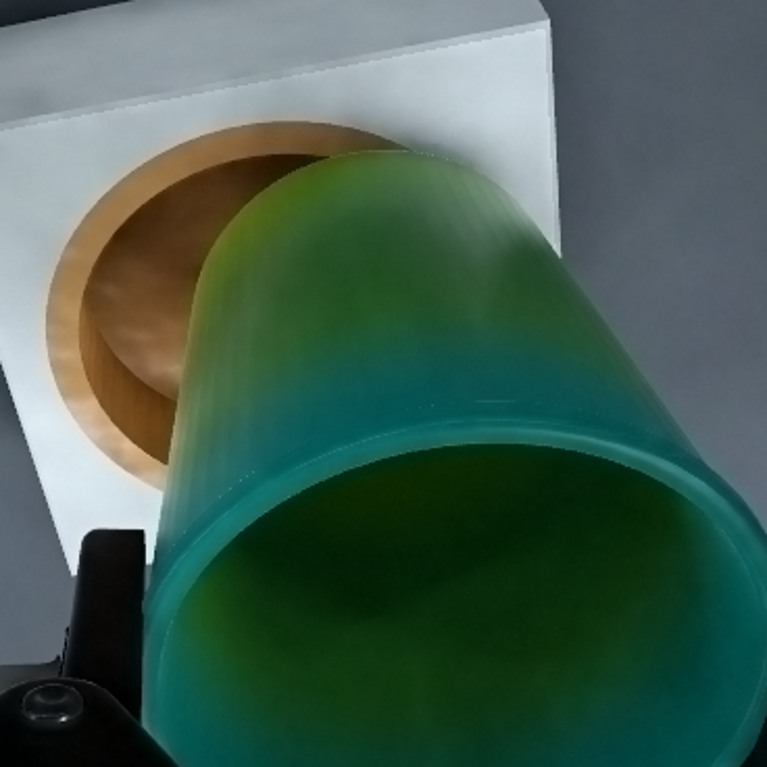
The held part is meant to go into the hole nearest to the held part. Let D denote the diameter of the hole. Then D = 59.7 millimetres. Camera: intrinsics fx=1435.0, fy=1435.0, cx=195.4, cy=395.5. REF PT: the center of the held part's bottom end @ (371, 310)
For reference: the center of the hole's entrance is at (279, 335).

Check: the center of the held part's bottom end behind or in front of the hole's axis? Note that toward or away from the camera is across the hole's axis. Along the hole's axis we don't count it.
In front

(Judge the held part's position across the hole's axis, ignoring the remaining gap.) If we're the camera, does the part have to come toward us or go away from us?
away from us

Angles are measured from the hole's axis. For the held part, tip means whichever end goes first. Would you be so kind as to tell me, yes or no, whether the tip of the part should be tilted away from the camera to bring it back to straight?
No

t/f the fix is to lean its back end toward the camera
false
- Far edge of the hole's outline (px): (309, 486)
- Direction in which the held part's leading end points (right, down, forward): [-0.01, -0.55, 0.83]
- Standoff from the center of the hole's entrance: 0.3 cm
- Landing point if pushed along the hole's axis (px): (369, 300)
